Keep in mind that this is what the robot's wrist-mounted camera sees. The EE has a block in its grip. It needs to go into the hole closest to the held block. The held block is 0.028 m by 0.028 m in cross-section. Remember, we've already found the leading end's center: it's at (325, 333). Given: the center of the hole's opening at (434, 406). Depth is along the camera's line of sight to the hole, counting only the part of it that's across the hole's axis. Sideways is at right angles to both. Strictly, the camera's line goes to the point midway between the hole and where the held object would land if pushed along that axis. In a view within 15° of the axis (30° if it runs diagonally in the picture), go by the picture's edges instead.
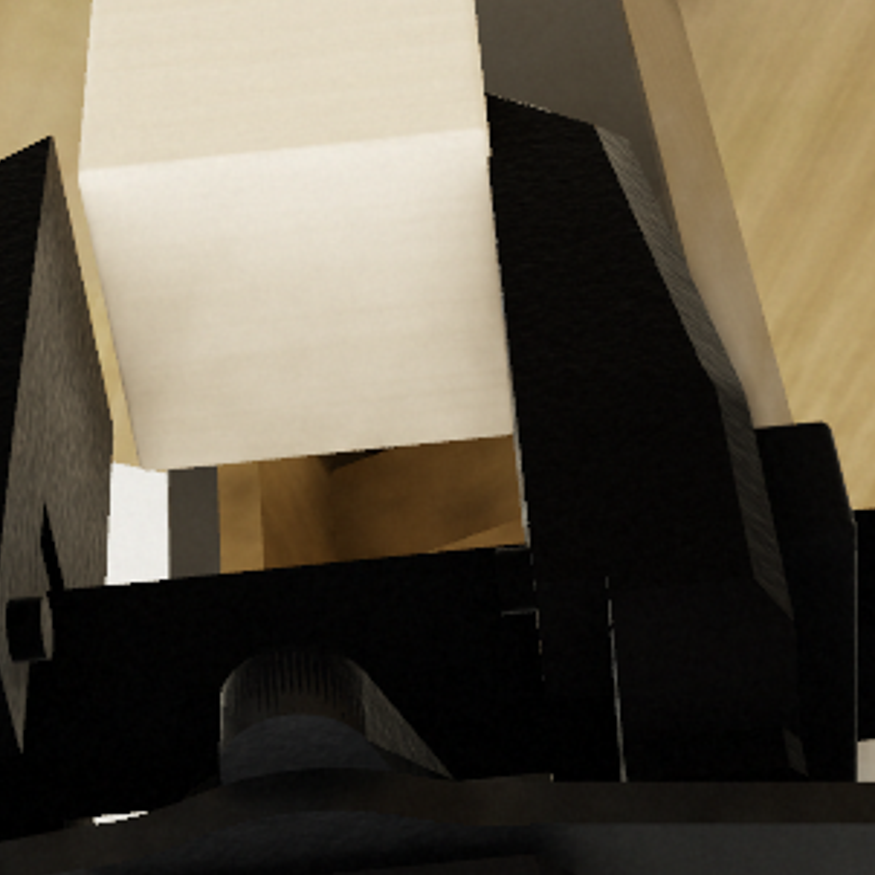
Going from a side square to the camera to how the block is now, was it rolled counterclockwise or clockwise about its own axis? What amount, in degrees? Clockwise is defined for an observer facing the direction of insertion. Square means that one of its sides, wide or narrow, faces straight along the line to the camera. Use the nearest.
Clockwise, 4 degrees

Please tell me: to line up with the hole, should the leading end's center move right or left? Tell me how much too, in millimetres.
Right, 4.5 mm

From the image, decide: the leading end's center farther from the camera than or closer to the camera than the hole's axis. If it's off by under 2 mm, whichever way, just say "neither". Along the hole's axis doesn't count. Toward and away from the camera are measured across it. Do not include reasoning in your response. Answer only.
Closer

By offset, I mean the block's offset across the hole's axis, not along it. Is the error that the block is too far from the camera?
No

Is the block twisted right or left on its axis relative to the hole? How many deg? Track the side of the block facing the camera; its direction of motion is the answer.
Left, 2 degrees

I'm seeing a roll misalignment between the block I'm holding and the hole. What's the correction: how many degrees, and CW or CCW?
2° CCW
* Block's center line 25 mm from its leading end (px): (285, 71)
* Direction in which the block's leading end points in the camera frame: [0.09, 0.79, 0.61]
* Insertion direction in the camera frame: [0.39, 0.72, 0.58]

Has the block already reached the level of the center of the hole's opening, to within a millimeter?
No
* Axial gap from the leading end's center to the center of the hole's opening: 18.3 mm
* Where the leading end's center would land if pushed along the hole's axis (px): (418, 487)
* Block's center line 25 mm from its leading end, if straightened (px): (183, 97)
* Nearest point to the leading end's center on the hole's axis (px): (345, 253)
